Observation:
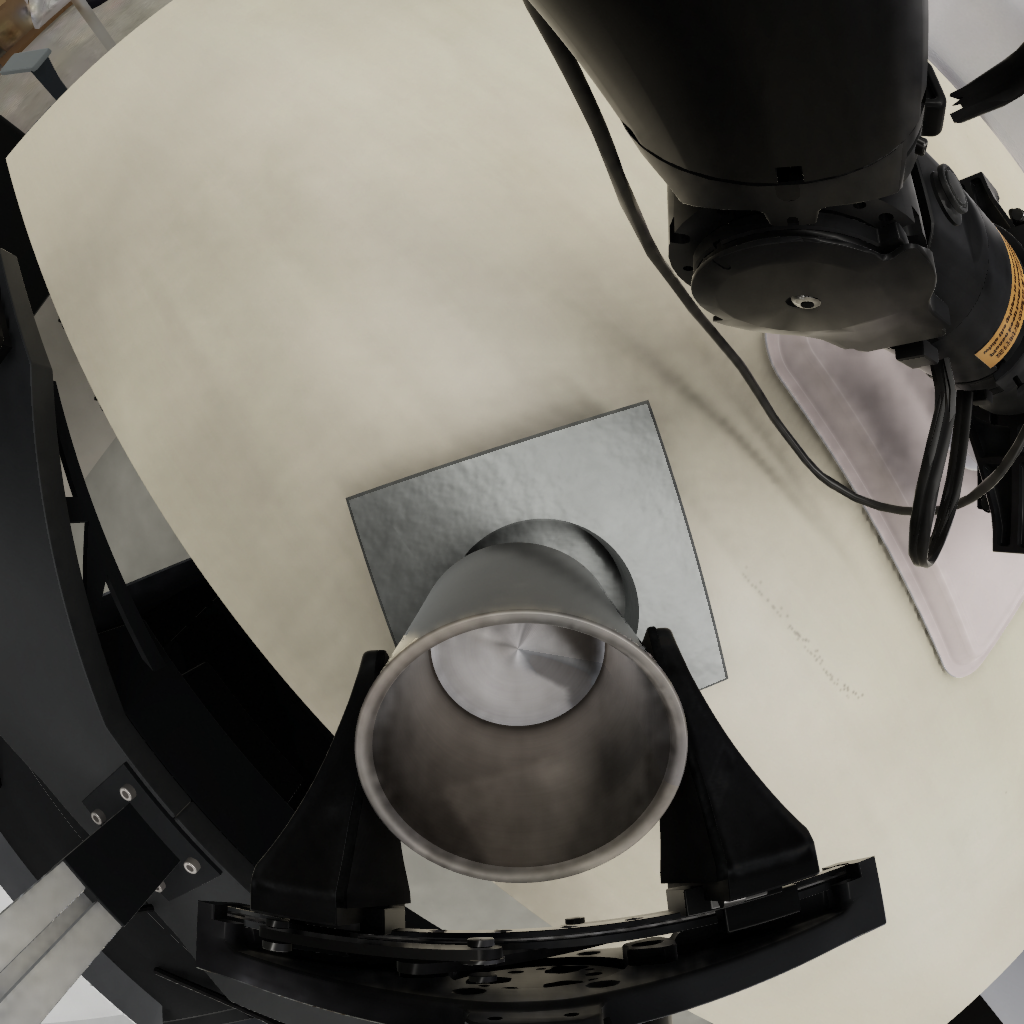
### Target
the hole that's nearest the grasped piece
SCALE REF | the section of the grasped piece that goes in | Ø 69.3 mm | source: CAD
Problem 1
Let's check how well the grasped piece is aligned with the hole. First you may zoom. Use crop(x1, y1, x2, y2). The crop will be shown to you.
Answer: crop(260, 340, 720, 800)
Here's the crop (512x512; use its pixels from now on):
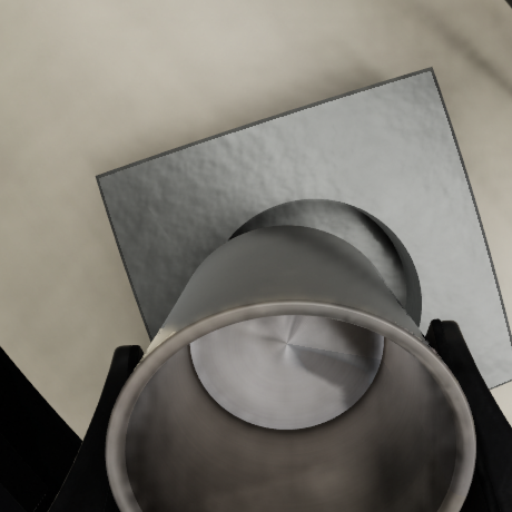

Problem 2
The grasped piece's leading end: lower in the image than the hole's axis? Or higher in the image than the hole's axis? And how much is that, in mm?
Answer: 7 mm lower

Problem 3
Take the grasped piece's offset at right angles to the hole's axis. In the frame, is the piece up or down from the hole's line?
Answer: It's down from the line in the frame.

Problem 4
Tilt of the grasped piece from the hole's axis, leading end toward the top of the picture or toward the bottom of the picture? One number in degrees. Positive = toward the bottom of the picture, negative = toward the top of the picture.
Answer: -5

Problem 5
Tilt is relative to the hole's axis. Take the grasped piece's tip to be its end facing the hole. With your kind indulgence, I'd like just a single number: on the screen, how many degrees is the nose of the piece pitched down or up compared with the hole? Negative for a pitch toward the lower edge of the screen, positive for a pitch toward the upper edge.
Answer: +5°

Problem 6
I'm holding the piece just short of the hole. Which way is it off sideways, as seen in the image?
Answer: Left.
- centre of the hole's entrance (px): (313, 309)
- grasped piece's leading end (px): (286, 334)
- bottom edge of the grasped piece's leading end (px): (286, 431)
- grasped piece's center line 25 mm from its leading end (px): (287, 365)
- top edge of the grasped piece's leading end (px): (287, 225)
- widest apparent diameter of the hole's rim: 219 px
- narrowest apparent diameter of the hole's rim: 211 px
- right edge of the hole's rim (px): (421, 307)
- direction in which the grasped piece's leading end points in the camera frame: [0.00, -0.10, 1.00]

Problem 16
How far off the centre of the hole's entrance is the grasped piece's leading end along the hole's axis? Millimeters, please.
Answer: Hard to tell when looking along the axis: about 0 to 10 mm. A look from the side would settle it.
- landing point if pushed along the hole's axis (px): (286, 331)
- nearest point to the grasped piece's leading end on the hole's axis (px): (314, 312)
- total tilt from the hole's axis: 5°
